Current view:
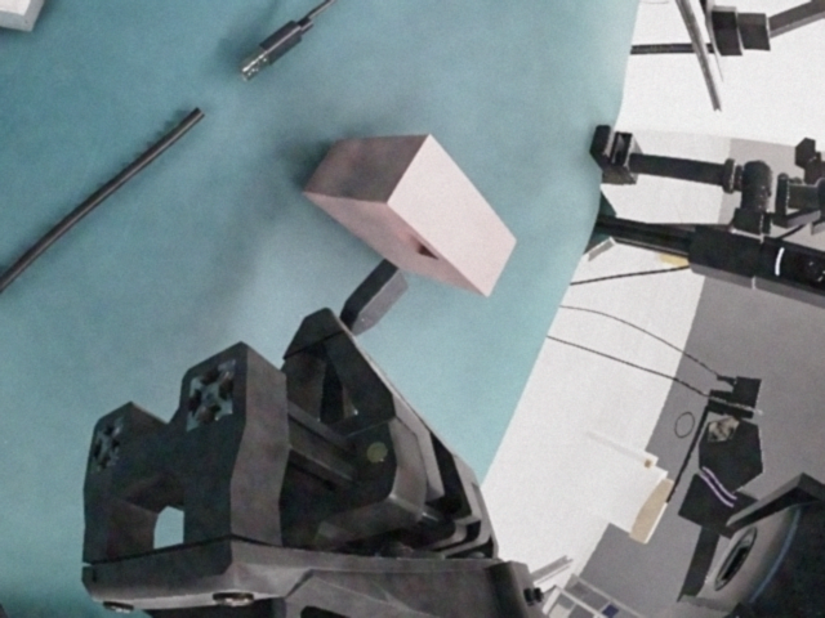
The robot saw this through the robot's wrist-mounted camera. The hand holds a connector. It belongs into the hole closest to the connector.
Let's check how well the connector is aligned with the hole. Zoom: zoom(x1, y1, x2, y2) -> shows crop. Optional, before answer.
zoom(300, 190, 490, 380)
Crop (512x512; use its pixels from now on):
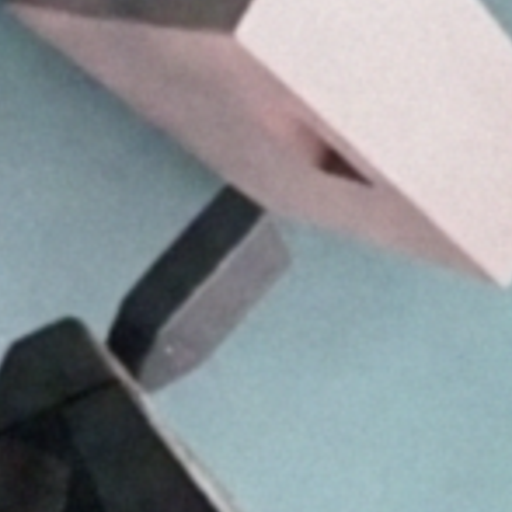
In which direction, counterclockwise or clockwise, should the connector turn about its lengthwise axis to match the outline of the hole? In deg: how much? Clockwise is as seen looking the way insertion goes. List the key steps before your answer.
Across its leading end, its midline runs from (242, 204) to (286, 237)
Matched to the hole, that would run from (247, 210) to (282, 230)
So it's rolled about 22° clockwise
So: 22° counterclockwise
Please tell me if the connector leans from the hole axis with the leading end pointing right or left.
right
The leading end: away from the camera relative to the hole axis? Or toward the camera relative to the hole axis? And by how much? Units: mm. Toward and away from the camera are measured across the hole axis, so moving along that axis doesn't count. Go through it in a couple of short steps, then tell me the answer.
Leading end at (264, 220), hole at (308, 144)
Gap along the axis ≈ 14.2 mm
Pushed straight in, it lands at (310, 140)
Its miss has a component of 5.0 px toward the camera
Scale that way ≈ 1.62 px/mm
Offset = 5.0 / 1.62 = 3.1 mm
So: 3.1 mm toward
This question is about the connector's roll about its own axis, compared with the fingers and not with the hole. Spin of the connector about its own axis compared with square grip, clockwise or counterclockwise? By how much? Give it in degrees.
18° clockwise
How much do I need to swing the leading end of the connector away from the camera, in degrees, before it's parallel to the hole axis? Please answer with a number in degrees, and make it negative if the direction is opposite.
-1
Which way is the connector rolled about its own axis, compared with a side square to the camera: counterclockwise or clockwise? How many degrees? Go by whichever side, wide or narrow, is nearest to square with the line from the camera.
29° counterclockwise
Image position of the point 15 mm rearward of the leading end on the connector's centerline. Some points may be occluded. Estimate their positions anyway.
(196, 295)
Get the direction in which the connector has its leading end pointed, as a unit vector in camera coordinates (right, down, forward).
[0.66, -0.74, 0.14]
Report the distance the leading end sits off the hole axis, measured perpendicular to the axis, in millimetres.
3.1
